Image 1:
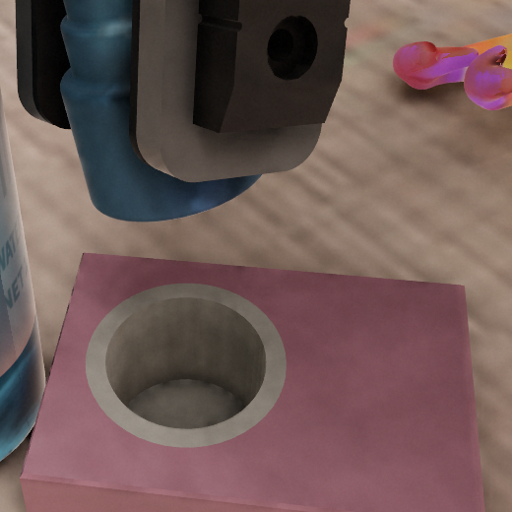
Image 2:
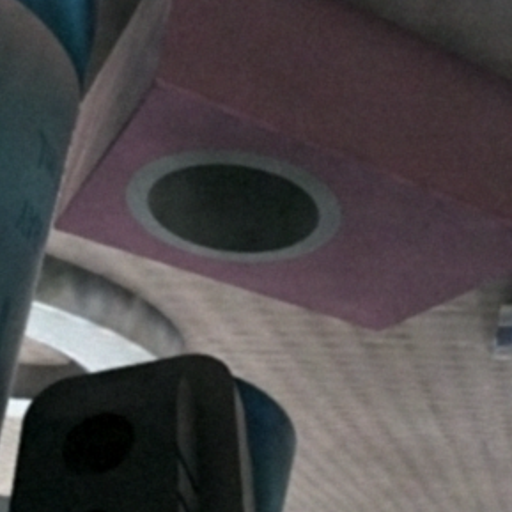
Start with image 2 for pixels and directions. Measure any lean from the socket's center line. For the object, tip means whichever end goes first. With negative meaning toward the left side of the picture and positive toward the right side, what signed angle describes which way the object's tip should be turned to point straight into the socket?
-7°

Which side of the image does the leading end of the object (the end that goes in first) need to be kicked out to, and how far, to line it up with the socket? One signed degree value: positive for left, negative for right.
7°

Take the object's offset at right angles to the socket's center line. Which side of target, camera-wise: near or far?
Near.

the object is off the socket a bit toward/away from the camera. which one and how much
toward, 4.1 mm

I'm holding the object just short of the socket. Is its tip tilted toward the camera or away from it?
Away from the camera.
